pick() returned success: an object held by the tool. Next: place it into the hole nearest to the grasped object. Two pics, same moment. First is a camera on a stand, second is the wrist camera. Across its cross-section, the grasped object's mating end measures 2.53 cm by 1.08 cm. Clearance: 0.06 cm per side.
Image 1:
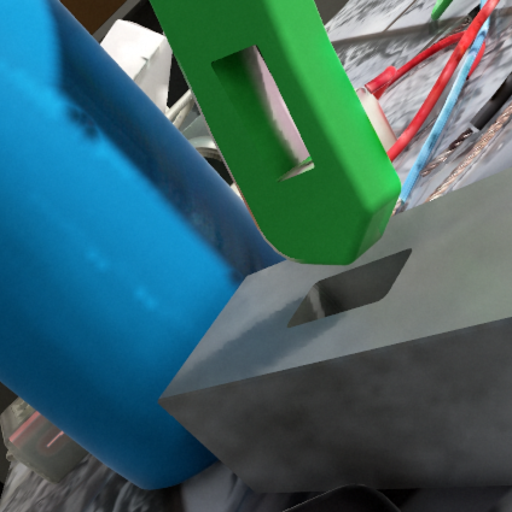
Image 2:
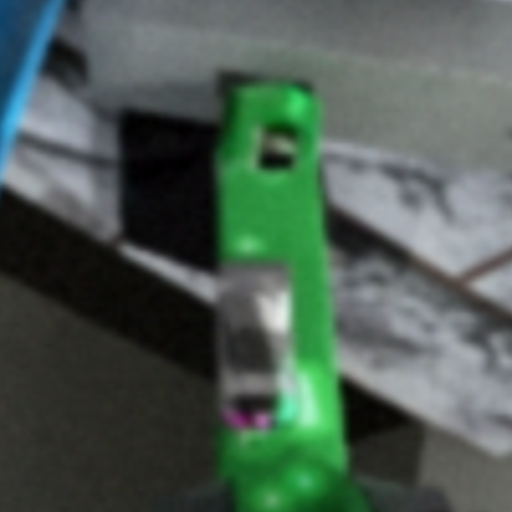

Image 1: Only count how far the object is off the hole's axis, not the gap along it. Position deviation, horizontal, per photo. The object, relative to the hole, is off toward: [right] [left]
Right

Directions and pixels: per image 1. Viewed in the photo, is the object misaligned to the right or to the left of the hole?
Right

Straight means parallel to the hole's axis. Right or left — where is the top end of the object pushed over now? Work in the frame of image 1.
It is pushed over to the right.

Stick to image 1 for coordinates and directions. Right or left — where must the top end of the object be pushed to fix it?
It must be pushed to the left.
